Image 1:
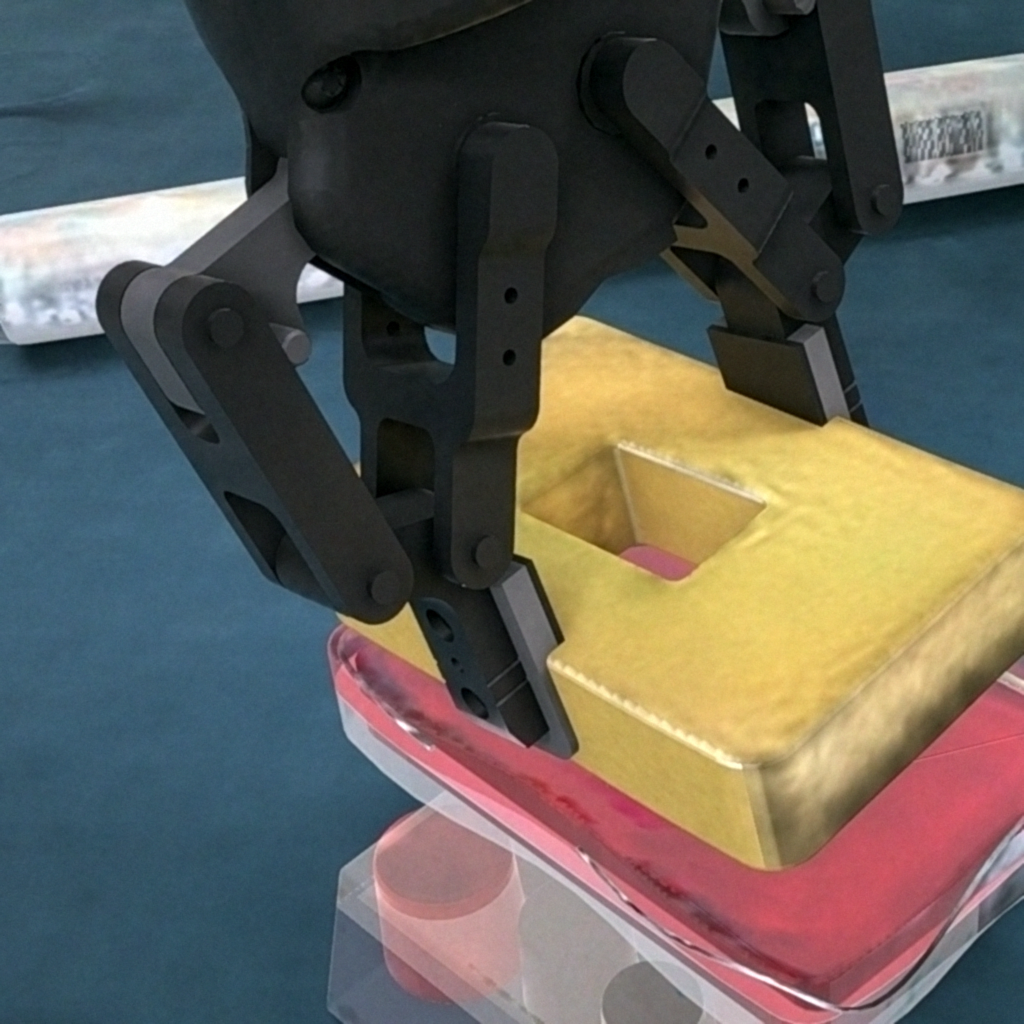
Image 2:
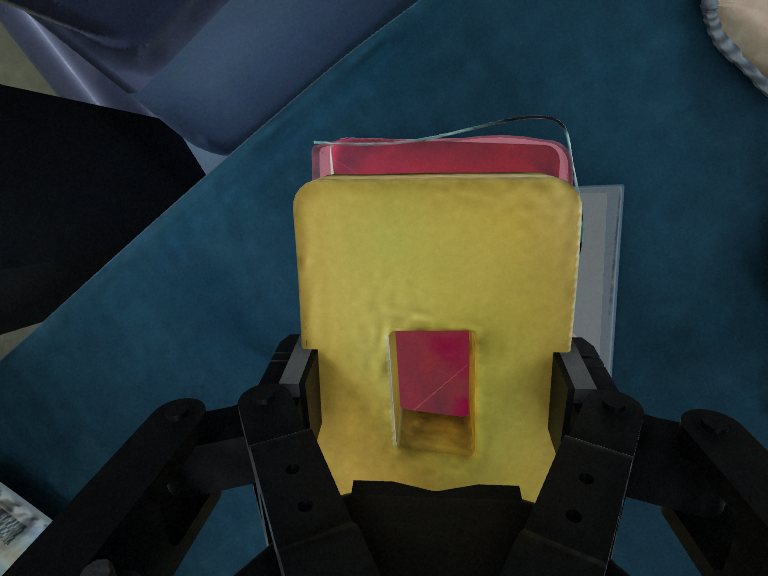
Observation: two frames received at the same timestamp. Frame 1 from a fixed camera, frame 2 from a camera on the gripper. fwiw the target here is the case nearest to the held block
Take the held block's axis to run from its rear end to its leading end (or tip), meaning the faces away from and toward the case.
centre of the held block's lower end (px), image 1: (673, 614)
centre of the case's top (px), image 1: (698, 672)
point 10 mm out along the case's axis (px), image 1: (695, 630)
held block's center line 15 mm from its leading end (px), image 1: (657, 549)
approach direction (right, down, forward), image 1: [0.10, 0.78, 0.62]
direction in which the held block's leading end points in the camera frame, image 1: [0.23, 0.76, 0.61]
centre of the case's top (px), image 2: (435, 330)
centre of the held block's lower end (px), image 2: (432, 356)
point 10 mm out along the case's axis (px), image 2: (432, 339)
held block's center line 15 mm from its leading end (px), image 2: (432, 376)
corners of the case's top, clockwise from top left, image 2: (308, 138), (577, 130), (556, 514), (321, 492)
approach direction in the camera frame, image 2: [0.18, -0.19, 0.97]
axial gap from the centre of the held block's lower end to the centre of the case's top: 11 mm
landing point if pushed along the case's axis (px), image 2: (435, 346)
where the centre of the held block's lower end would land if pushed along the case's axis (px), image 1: (676, 658)
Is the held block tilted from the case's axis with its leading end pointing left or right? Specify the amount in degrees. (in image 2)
7° left
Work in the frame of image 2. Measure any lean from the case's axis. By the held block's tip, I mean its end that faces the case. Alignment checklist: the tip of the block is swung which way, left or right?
left
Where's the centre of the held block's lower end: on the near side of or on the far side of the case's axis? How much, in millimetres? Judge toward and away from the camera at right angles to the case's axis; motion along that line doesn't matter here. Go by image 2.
5 mm to the far side
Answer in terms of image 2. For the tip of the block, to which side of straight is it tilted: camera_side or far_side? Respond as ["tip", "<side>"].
["tip", "camera_side"]
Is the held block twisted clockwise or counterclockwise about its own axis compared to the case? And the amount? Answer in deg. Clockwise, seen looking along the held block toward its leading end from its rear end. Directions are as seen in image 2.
0°
